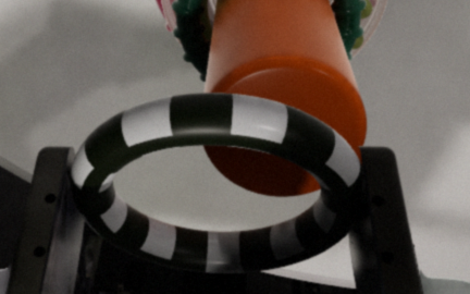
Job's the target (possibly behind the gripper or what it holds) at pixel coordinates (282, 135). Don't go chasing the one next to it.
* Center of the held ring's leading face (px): x=216, y=174
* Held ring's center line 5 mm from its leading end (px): x=215, y=195
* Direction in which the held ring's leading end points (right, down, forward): [0.08, -0.75, 0.65]
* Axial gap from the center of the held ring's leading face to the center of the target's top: 0.023 m
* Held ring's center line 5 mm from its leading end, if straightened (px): x=215, y=189
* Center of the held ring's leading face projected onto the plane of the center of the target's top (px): x=219, y=117
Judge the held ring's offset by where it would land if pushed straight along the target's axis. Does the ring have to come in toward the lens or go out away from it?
out
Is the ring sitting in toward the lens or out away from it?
in
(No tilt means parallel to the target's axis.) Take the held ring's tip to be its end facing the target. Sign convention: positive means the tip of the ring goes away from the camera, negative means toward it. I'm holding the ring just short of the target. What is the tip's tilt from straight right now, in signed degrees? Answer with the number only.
-21
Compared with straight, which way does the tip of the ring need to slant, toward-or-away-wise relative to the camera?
Away from the camera
